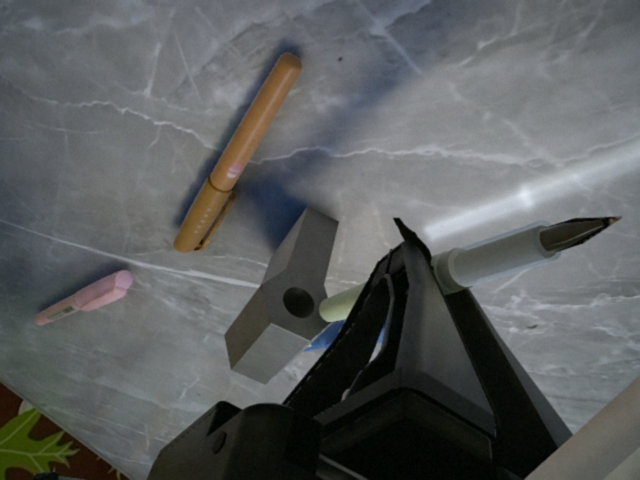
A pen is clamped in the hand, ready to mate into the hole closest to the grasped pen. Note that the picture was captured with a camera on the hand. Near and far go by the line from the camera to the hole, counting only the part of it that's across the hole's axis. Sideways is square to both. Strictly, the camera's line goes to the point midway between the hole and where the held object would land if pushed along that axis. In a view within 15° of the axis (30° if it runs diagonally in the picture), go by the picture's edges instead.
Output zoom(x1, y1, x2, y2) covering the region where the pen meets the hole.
zoom(250, 240, 400, 390)
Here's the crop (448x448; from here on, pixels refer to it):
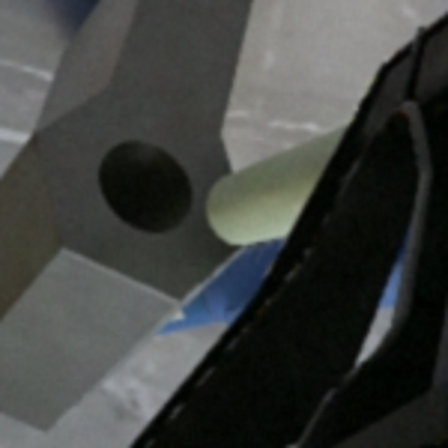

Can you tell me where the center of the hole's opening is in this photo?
[146, 186]

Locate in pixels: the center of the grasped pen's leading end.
[232, 211]

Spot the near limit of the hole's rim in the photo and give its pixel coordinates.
[117, 216]

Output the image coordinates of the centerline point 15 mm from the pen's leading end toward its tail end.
[286, 194]

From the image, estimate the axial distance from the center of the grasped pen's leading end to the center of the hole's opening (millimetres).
5.0

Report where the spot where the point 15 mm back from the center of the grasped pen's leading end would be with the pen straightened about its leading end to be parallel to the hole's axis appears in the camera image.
[285, 158]

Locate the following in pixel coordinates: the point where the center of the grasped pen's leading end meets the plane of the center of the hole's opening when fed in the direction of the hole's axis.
[216, 228]

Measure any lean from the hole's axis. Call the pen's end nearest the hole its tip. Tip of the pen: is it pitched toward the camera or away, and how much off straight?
Away, 15°

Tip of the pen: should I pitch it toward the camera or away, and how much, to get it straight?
Toward, 15°

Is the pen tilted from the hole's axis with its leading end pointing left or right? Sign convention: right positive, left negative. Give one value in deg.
-12
